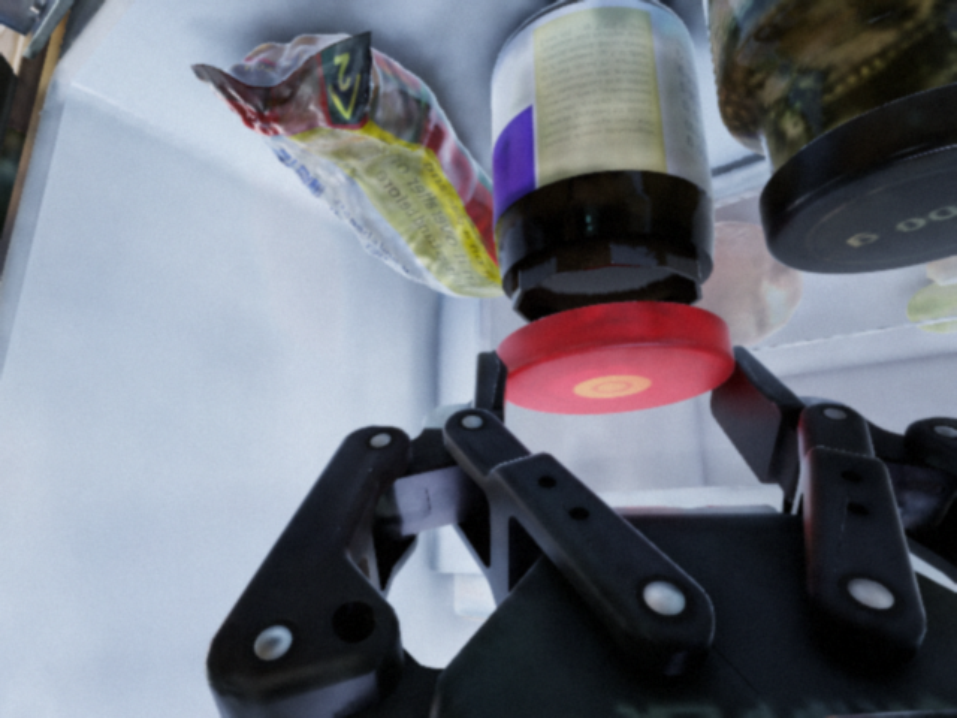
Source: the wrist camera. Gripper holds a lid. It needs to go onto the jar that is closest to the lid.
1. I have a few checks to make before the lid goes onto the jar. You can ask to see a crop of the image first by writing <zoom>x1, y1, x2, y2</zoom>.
<zoom>370, 90, 780, 500</zoom>
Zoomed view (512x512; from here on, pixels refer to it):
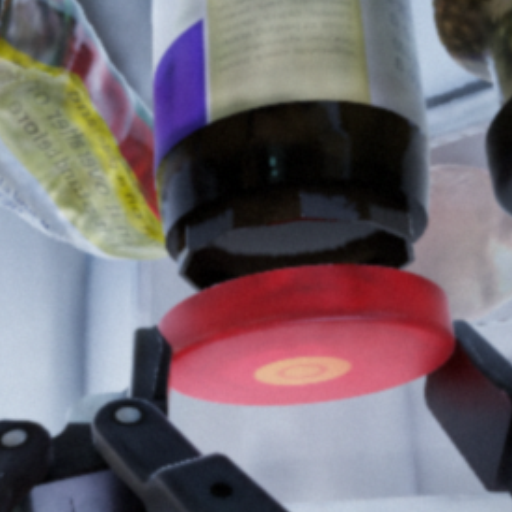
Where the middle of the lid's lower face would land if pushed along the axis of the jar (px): (291, 250)

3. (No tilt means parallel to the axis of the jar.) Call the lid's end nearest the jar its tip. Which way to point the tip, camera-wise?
Toward the camera.

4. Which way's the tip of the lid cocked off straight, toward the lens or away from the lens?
Away

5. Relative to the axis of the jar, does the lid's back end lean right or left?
Right

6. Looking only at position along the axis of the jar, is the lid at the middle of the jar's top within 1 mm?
No
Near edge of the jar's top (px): (290, 218)
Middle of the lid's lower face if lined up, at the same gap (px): (298, 337)
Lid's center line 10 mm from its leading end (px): (301, 367)
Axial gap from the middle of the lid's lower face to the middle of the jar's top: 18 mm
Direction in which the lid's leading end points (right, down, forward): [-0.03, -0.94, 0.34]

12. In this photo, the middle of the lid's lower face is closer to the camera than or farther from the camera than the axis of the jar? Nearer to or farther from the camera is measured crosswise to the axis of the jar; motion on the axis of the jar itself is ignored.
Closer

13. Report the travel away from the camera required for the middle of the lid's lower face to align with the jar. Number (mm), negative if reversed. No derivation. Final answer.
11
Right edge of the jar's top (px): (416, 256)
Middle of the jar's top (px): (293, 267)
